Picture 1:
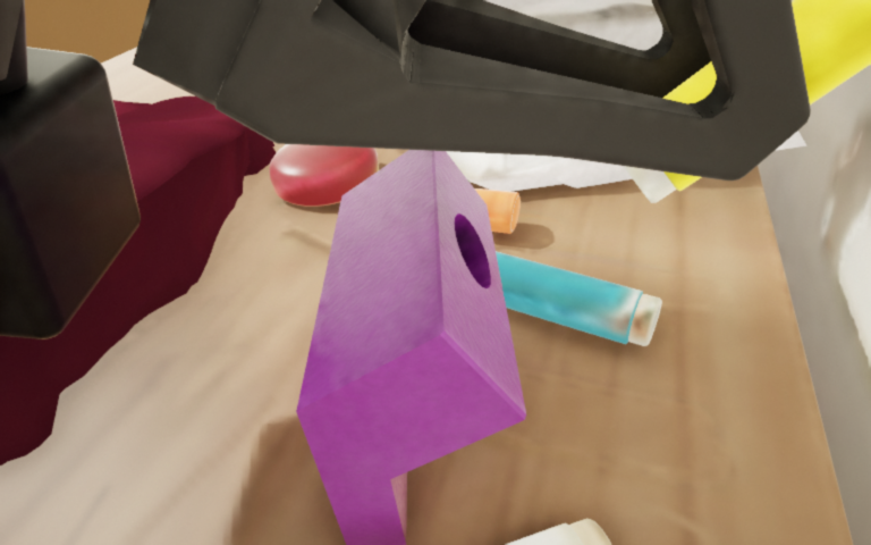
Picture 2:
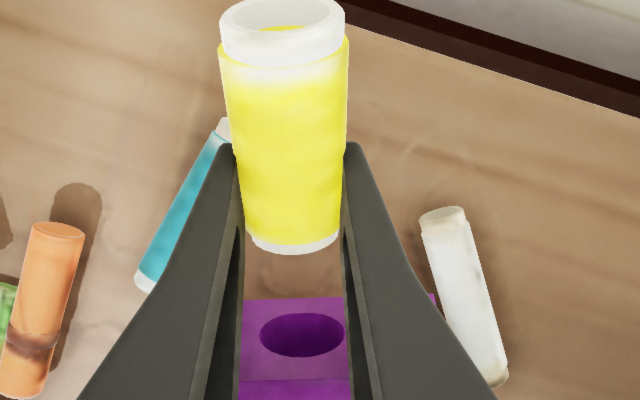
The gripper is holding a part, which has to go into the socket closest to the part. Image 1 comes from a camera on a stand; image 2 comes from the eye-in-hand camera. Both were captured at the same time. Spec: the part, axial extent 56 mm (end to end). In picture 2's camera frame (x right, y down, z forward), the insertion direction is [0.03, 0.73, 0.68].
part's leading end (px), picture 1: (628, 174)
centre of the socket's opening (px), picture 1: (472, 248)
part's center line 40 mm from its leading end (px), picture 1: (847, 18)
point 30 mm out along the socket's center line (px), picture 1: (606, 170)
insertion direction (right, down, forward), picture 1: [-0.81, 0.47, 0.34]
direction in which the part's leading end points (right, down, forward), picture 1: [-0.73, 0.55, 0.41]
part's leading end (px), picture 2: (295, 235)
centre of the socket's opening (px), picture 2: (301, 334)
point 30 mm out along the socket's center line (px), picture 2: (295, 255)
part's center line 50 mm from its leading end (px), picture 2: (279, 44)
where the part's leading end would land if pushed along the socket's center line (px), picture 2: (302, 324)
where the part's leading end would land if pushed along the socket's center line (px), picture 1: (480, 259)

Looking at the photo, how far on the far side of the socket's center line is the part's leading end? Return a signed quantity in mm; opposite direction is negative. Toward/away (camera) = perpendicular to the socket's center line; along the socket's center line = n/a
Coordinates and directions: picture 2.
3

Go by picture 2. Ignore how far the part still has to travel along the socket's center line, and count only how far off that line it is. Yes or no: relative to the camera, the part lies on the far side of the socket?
Yes

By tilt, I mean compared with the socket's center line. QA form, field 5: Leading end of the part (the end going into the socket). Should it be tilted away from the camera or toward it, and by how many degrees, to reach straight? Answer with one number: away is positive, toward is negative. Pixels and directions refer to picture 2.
-8°
